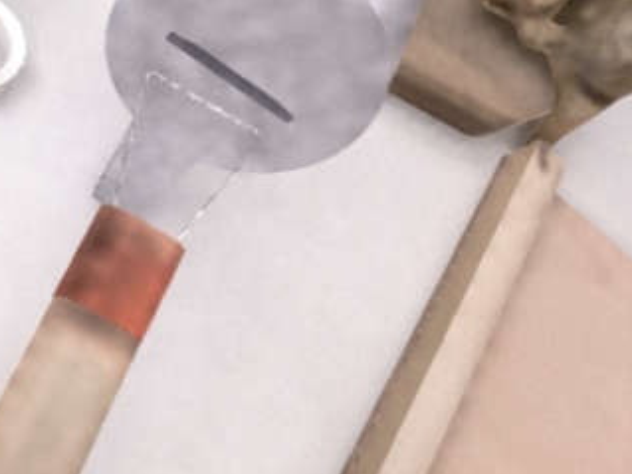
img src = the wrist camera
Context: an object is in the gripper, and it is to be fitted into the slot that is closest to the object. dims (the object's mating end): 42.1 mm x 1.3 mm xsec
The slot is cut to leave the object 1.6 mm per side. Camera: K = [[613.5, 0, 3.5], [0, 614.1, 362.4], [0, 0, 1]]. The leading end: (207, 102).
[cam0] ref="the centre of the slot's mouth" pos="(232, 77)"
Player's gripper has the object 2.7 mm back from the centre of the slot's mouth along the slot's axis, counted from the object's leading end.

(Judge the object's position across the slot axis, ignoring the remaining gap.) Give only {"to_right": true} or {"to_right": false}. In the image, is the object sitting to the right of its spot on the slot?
{"to_right": false}

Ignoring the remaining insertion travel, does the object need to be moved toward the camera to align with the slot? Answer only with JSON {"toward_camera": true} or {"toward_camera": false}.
{"toward_camera": true}

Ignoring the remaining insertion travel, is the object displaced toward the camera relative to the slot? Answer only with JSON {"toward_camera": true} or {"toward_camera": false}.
{"toward_camera": false}

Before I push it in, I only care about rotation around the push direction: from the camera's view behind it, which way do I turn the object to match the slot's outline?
Clockwise

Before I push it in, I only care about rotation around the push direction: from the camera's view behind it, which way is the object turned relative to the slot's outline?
Counterclockwise
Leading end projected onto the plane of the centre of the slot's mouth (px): (210, 95)

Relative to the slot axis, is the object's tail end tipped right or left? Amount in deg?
0°
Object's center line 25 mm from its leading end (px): (175, 164)
